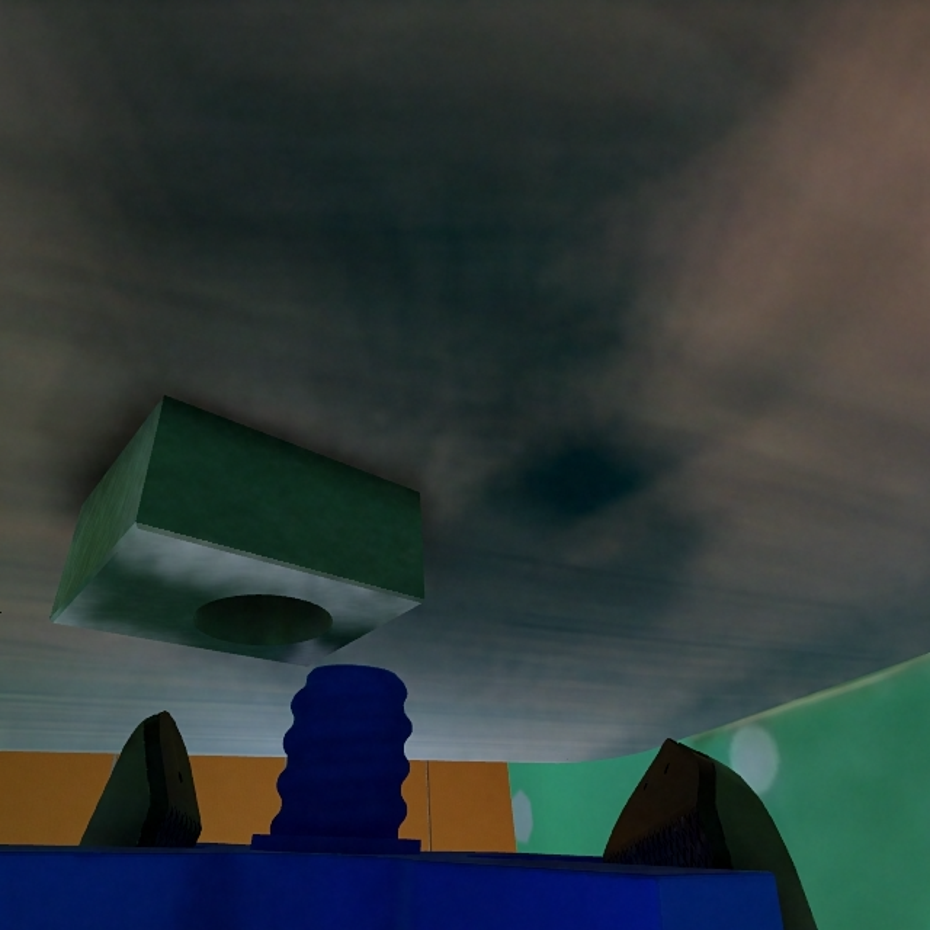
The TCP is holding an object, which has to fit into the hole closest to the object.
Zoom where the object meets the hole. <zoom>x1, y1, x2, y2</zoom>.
<zoom>30, 420, 530, 920</zoom>
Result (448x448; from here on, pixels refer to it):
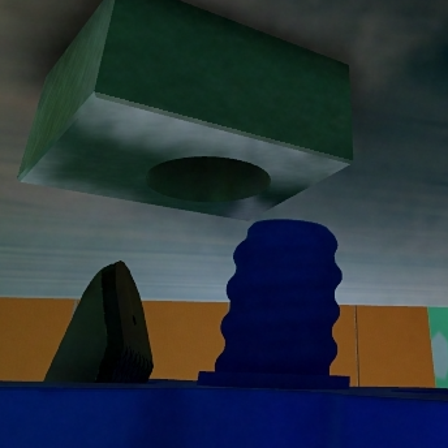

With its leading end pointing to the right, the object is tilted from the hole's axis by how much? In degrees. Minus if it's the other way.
5

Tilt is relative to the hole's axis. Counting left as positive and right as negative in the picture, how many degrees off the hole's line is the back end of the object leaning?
5°
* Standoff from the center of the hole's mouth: 5.4 mm
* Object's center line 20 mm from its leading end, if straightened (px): (290, 335)
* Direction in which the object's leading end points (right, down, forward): [0.03, -0.87, 0.49]
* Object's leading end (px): (292, 227)

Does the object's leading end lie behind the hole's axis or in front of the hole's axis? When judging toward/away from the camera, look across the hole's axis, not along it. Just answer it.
Behind
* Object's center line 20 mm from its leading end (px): (281, 336)
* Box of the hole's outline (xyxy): [145, 156, 270, 202]

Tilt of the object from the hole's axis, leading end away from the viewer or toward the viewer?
Toward
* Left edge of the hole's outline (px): (145, 181)
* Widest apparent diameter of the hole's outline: 126 px
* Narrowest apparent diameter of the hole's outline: 46 px
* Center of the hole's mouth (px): (209, 181)

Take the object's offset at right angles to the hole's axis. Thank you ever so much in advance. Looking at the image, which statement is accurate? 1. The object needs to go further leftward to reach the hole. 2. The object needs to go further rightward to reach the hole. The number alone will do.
1

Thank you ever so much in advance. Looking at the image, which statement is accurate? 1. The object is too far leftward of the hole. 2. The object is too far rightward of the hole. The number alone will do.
2
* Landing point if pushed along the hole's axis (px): (292, 202)
